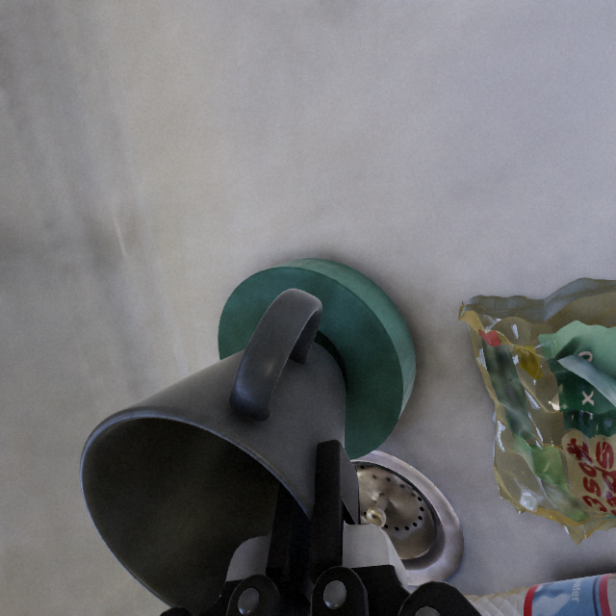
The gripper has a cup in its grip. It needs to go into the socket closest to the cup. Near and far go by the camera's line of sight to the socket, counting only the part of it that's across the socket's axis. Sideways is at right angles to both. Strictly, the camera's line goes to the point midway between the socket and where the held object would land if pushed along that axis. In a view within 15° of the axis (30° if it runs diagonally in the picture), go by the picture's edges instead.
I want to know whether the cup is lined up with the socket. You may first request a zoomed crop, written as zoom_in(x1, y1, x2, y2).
zoom_in(60, 200, 440, 580)
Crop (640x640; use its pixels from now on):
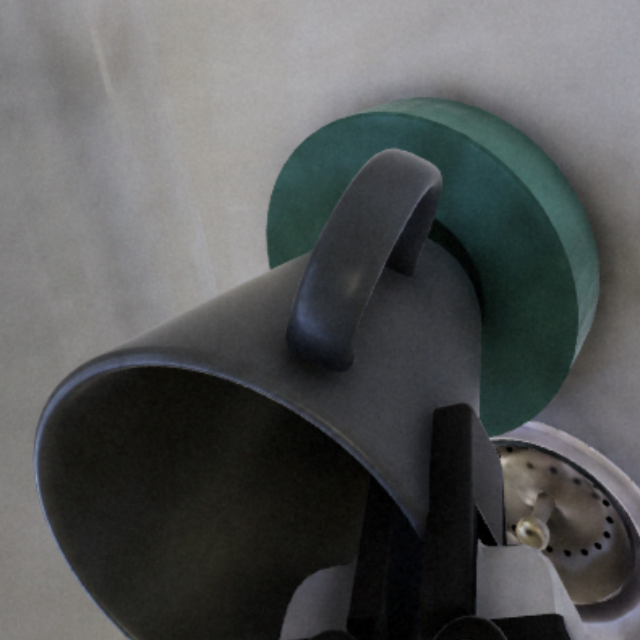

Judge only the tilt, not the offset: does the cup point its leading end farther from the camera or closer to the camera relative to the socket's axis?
farther

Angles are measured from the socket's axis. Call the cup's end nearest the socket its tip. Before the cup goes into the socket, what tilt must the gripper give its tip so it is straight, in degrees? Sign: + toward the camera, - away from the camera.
+7.4°

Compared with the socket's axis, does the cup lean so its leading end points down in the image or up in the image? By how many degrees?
8.3° up

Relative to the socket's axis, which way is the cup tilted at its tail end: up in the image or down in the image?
down

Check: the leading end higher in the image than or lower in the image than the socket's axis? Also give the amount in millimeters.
3.6 mm lower

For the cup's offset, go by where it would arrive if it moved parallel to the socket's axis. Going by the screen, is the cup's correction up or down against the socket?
The correction is up on the screen.
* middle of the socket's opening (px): (400, 286)
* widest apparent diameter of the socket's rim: 182 px
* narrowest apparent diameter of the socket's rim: 137 px
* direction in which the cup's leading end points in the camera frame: [0.30, -0.31, 0.90]
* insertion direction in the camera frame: [0.48, -0.29, 0.83]
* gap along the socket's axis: 7.5 mm
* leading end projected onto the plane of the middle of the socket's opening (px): (408, 293)
